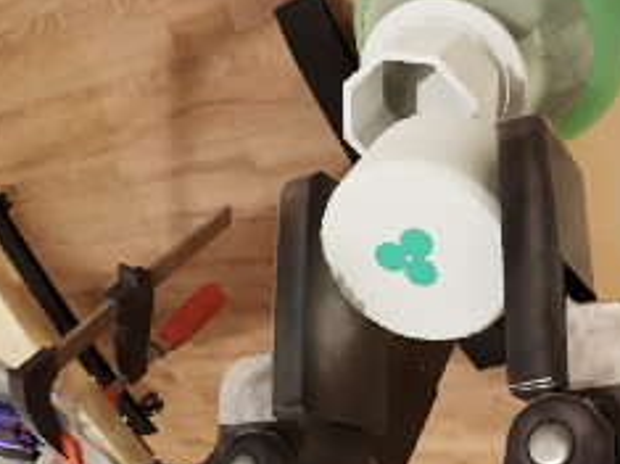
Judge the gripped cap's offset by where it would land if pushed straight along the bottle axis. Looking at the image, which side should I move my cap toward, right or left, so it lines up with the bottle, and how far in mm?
Left, 8.1 mm

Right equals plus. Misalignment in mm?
8.1 mm

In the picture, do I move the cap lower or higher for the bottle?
Move it higher in the picture.
